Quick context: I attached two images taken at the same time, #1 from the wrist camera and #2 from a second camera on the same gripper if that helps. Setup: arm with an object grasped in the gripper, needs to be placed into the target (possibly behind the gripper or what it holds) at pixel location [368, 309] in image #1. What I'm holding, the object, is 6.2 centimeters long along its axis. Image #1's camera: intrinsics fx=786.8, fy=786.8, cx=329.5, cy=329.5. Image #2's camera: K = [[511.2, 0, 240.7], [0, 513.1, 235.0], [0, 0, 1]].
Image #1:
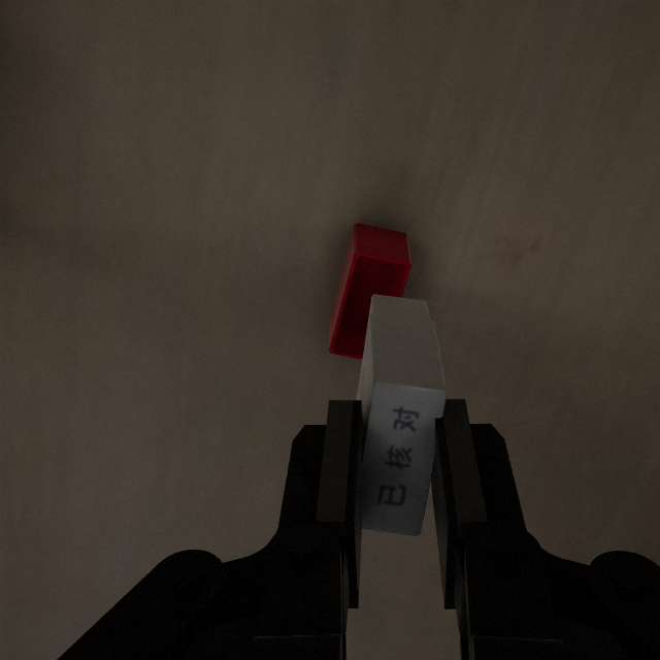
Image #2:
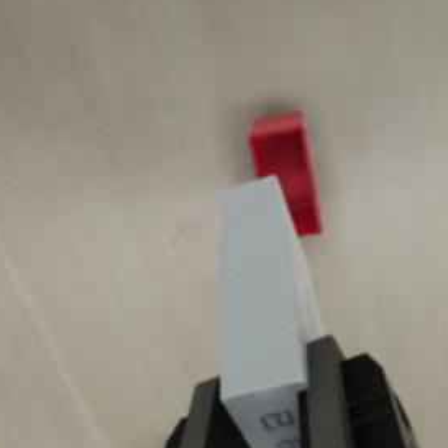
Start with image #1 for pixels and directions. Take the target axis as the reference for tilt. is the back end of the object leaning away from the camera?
no
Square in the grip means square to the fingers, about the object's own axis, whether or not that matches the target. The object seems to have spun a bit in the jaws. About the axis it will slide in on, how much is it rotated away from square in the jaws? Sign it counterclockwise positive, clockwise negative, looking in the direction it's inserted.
-9°
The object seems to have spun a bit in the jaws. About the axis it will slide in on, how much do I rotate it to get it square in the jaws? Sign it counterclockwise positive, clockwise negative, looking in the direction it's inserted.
9°
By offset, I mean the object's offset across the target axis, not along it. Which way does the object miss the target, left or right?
right
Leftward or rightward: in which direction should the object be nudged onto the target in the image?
Leftward
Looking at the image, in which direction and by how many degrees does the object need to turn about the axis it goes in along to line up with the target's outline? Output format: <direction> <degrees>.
clockwise 6
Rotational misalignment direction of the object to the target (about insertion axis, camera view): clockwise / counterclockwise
counterclockwise
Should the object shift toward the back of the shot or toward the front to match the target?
Toward the back
